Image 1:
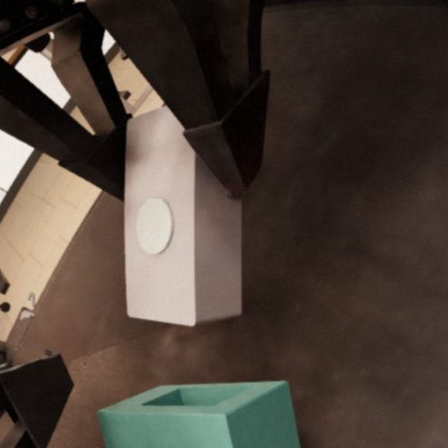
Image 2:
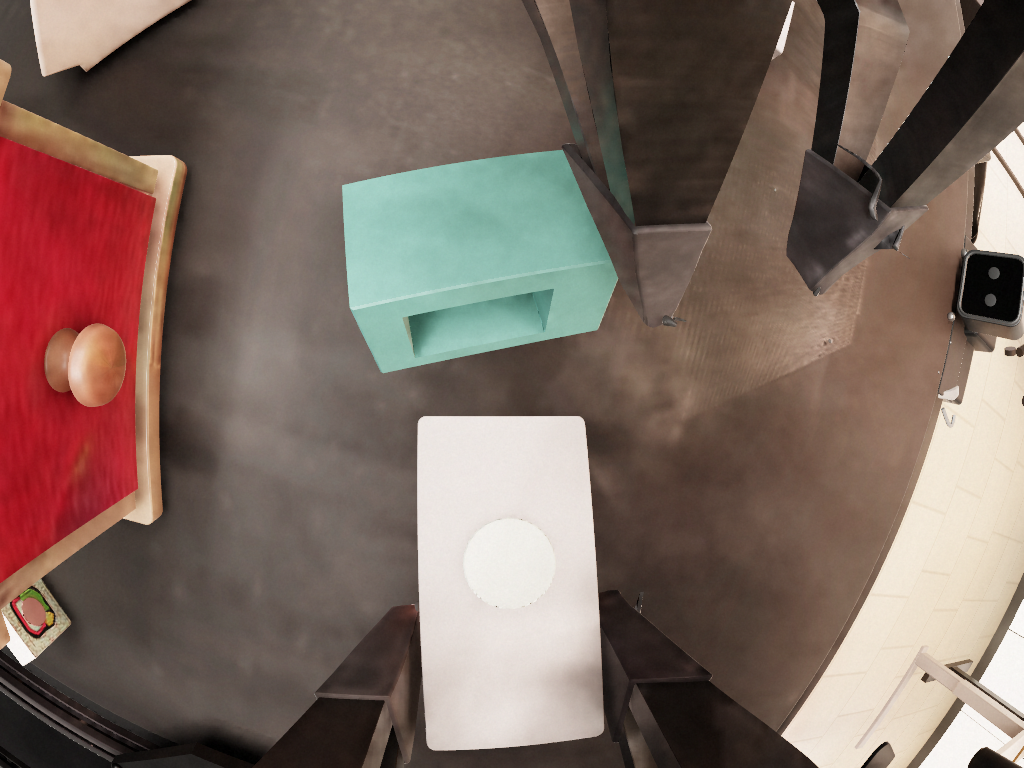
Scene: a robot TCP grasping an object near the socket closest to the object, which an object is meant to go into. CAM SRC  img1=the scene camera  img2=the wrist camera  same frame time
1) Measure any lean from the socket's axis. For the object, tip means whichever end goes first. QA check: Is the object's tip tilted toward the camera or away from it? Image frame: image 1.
The tip is tilted 7° away from the camera.
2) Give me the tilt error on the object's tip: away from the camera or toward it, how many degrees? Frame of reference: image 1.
Away from the camera, 7°
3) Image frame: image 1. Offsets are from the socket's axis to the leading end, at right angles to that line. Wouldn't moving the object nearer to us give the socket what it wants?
No
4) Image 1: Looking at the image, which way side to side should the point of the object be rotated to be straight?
Right
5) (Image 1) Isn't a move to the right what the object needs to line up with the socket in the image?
No
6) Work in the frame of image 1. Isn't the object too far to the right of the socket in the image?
Yes
